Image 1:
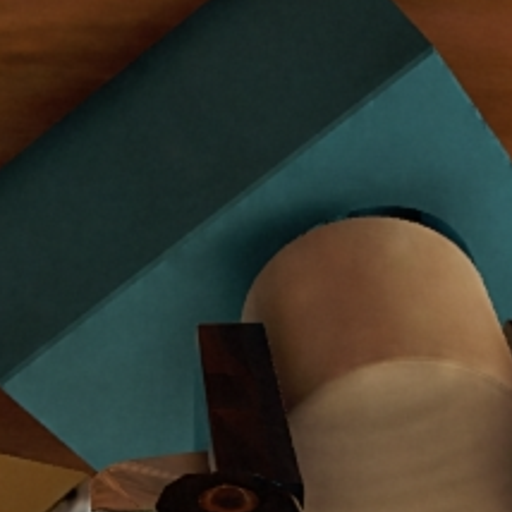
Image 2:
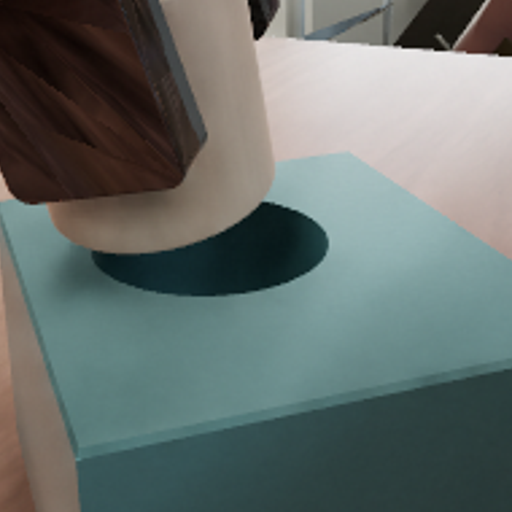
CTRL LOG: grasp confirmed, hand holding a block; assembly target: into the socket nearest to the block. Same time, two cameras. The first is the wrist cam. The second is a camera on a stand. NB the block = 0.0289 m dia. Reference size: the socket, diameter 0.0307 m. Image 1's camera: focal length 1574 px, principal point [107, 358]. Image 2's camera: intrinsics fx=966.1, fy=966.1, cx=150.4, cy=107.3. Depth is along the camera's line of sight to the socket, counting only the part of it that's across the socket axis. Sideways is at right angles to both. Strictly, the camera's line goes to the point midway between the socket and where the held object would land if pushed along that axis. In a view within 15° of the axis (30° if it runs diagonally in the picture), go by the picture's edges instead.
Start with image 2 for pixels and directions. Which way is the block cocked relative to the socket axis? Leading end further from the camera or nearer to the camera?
further

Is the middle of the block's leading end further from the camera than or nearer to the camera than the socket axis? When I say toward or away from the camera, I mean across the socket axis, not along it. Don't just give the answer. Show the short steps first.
Image 2: leading end at [161, 186], socket at [208, 240]
Image 1: leading end at [363, 325], socket at [360, 314]
Let g be the gap along the axis, d the offset away from image 2's camera, and s the offset to the right in image 2
s ≈ -5.6 mm
In image 2 it looks 7.0 mm out along the axis: 0.91 g + 0.41 d + 0.01 s = 7.0
In image 1 it looks -0.3 mm across the axis (right is positive): 0.98 d - 0.18 s = -0.3
Solving: g = 8.4 mm, d = -1.3 mm
So: nearer

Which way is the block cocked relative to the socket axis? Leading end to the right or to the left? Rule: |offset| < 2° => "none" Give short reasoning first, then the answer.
Leading end at [161, 186]
10 mm back along its center line: [145, 117]
If it were straight, that would be at [158, 109]
The difference has a component of 12.7 px to the left
At about 8.21 px/mm, that's 12.7 / 8.21 = 1.5 mm
Its tail end leans asin(1.5 / 10) = 9° that way, so its leading end points to the right
So: right
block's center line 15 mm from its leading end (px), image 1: [382, 397]
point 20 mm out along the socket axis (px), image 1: [423, 415]
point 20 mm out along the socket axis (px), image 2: [203, 91]
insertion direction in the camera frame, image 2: [0.05, 0.96, 0.28]
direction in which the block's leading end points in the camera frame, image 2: [0.21, 0.87, 0.45]
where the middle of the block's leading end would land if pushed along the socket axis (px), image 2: [164, 246]
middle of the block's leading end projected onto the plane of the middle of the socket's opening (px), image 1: [338, 285]

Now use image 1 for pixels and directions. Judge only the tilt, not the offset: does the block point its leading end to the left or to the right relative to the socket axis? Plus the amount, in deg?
9° right

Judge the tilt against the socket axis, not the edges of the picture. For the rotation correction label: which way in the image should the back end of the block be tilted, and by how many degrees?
Right, 9°
